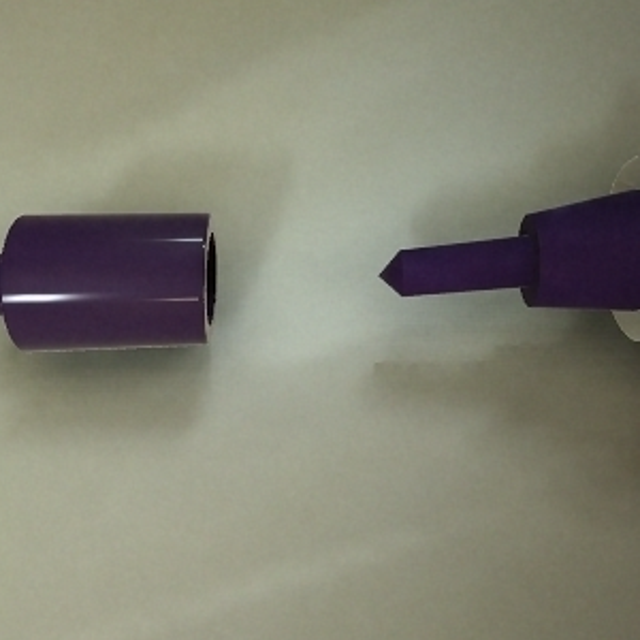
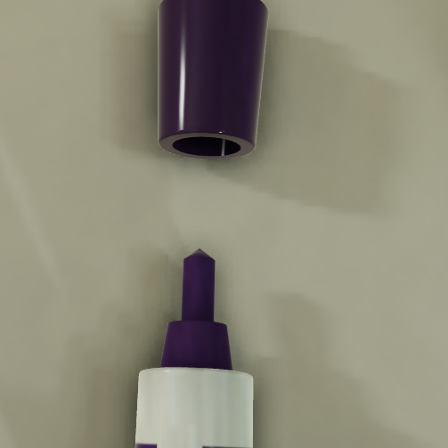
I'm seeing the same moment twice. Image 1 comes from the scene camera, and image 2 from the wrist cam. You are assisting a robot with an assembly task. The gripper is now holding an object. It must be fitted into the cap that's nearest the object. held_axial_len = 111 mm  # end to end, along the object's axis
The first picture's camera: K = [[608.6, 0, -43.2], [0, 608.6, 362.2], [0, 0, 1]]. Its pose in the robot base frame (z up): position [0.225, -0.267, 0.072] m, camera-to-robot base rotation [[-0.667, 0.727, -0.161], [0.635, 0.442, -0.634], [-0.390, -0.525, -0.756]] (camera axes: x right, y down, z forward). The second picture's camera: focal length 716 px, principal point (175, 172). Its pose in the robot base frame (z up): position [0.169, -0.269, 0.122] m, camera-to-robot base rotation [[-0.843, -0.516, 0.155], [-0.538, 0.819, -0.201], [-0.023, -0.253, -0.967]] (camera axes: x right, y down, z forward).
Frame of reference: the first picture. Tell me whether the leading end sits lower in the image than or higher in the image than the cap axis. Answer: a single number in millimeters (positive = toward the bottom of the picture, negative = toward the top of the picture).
0.1
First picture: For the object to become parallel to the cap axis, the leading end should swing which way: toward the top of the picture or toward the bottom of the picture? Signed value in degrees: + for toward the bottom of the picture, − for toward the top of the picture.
-5
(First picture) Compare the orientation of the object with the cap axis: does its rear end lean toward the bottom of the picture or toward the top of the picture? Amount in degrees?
5° up
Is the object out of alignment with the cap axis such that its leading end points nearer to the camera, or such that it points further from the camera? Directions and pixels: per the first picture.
Further
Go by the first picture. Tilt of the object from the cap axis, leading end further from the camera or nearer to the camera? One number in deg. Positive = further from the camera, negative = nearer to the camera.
4
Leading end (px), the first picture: (377, 275)
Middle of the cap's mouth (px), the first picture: (211, 279)
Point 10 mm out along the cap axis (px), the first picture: (306, 276)
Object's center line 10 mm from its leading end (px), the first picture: (500, 263)
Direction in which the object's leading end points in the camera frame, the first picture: [-0.84, 0.04, 0.54]
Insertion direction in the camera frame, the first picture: [-0.88, -0.03, 0.47]
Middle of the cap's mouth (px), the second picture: (206, 146)
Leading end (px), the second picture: (199, 248)
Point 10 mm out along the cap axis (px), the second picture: (203, 206)
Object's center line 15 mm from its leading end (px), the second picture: (196, 345)
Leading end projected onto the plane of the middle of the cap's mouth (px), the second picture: (204, 146)
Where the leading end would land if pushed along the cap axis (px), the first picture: (211, 280)
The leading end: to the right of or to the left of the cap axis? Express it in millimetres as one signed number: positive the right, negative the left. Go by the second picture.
-0.3
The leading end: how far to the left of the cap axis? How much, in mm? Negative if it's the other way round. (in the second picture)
0.3
